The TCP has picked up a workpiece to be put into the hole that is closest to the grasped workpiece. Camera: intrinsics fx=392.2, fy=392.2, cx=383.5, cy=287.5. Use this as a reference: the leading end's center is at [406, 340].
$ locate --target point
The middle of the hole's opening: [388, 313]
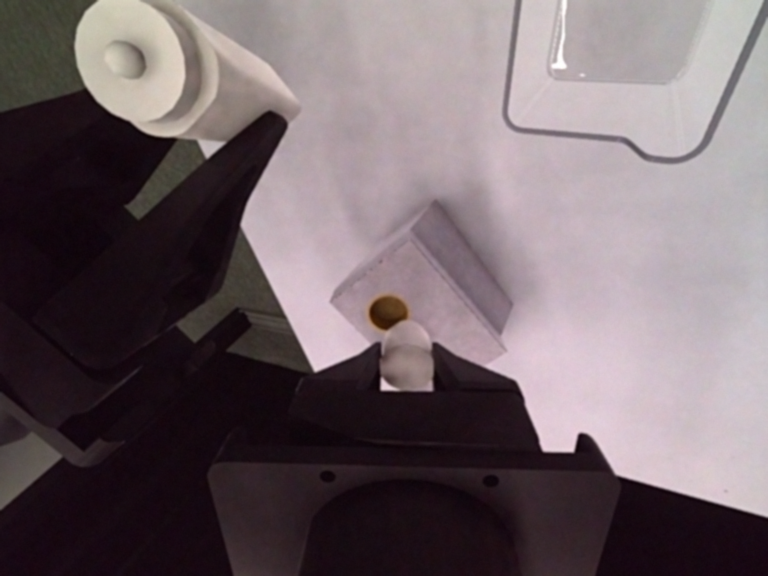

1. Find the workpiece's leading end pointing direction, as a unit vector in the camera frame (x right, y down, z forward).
[0.05, -0.39, 0.92]
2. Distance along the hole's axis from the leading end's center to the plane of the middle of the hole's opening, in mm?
38 mm
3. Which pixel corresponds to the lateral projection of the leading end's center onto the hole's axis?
[385, 345]
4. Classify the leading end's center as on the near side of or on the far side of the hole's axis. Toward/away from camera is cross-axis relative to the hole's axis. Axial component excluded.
near side
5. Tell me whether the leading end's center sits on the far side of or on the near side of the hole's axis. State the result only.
near side
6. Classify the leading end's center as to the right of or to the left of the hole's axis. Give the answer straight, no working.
right
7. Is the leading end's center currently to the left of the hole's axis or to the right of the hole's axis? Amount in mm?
11 mm right
